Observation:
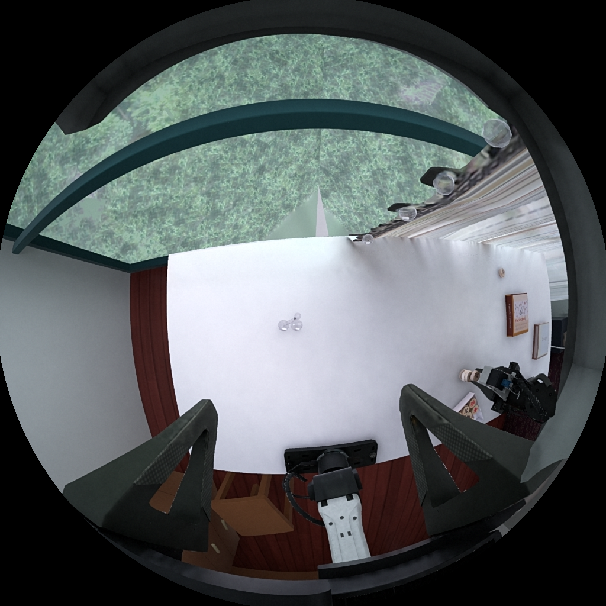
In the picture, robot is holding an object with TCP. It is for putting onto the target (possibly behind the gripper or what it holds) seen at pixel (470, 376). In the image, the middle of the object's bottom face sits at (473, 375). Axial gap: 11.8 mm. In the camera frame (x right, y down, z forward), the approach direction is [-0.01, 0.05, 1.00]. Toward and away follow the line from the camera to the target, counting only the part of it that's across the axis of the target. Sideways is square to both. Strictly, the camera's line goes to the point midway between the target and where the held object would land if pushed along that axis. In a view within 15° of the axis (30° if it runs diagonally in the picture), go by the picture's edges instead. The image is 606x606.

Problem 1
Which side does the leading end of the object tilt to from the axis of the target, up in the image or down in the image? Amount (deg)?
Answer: Can't tell exactly from this view: somewhere between 14° up and 16° down. A closer look or another angle would help.
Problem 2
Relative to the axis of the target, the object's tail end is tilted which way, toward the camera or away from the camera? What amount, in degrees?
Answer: Can't tell exactly from this view: somewhere between 4° toward and 27° away. A closer look or another angle would help.
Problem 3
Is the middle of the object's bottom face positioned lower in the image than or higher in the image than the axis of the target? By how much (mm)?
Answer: Hard to tell from this view: somewhere between 11 mm higher and 1 mm higher. I'd look again from closer, or from another side.
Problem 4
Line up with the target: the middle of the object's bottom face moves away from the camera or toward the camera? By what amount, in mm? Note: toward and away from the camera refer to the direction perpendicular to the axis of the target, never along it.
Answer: Unclear from this view: somewhere between 0 mm and 16 mm away. A closer look or another angle would help.
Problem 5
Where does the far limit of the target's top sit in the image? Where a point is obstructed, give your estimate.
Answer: (473, 378)
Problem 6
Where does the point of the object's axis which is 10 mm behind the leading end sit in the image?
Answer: (476, 376)
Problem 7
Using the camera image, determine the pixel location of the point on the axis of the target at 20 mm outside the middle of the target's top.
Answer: (476, 378)
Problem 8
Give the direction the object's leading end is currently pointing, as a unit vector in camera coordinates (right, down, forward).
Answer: [-0.04, 0.03, 1.00]
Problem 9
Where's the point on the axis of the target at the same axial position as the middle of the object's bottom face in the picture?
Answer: (473, 378)
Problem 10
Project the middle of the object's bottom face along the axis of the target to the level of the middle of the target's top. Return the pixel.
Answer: (470, 374)
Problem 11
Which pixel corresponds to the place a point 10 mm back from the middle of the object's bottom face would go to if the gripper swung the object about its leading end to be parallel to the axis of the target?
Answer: (476, 376)
